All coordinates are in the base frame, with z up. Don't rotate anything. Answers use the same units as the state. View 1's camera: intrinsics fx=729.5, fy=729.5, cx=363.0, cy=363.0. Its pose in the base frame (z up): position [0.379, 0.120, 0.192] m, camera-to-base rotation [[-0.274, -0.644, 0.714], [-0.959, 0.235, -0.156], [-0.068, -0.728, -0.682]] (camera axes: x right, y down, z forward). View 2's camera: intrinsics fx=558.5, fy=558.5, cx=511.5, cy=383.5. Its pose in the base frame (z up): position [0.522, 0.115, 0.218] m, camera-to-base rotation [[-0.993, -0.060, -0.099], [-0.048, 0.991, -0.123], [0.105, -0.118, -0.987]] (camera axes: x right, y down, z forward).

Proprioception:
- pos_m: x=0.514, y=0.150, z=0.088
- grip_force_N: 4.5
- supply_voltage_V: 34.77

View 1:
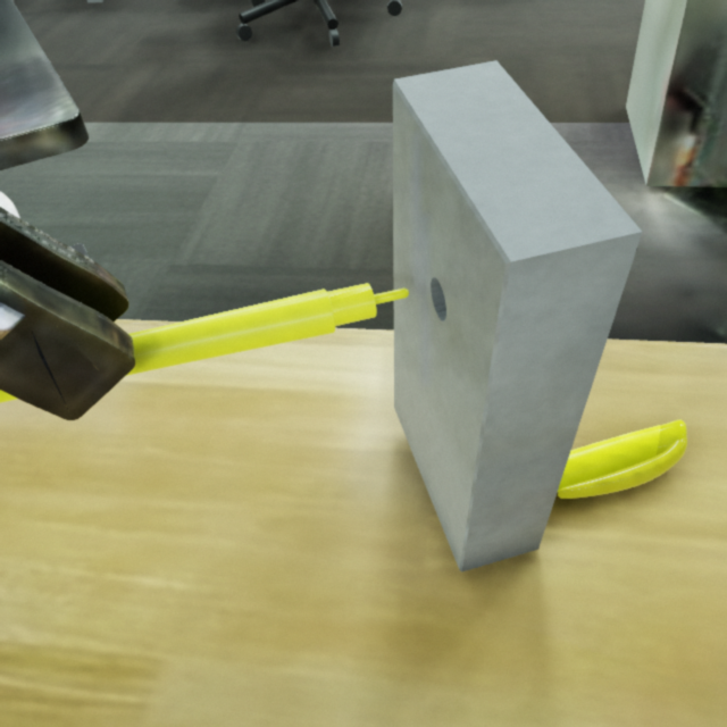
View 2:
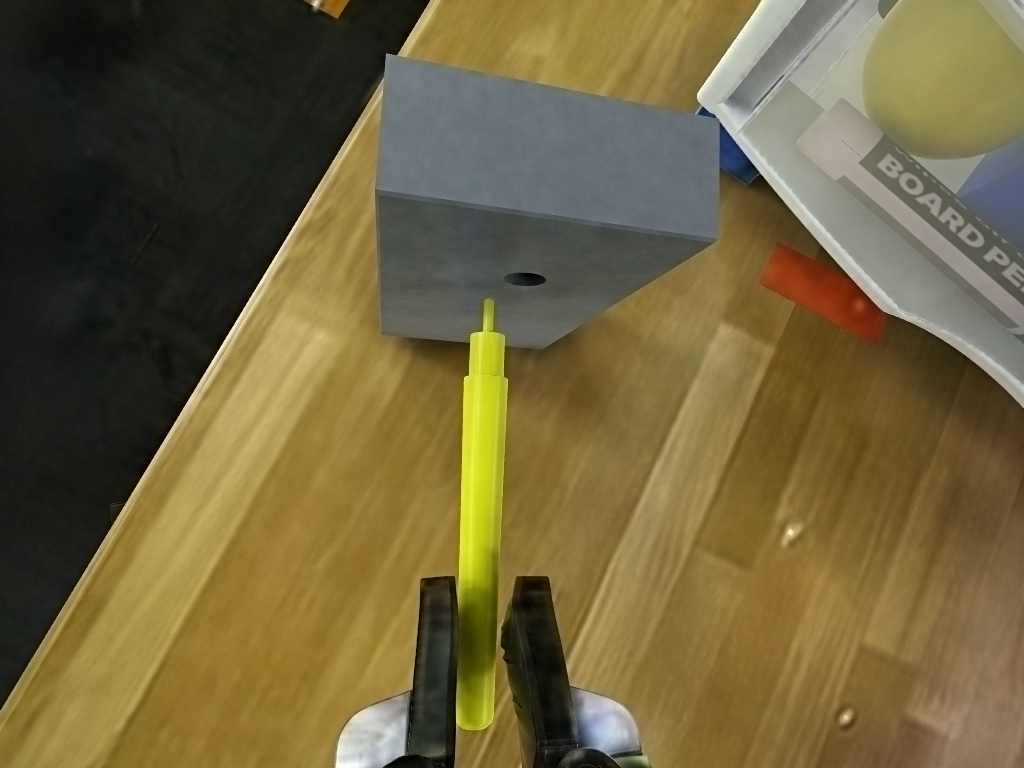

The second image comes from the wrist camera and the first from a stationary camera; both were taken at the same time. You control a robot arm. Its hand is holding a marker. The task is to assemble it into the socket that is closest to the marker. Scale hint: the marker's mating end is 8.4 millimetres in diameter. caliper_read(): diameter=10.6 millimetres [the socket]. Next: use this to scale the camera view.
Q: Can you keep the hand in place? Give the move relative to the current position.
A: x=0.000, y=0.000, z=0.000
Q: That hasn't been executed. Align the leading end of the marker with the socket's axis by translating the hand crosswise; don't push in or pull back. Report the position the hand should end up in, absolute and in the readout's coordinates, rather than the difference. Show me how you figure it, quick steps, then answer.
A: Now at x=0.514, y=0.150, z=0.088
Move by x=-0.008, y=0.000, z=0.003
x: 0.514 - 0.008 = 0.506
y: 0.150 + 0.000 = 0.150
z: 0.088 + 0.003 = 0.091
Answer: x=0.506, y=0.150, z=0.091
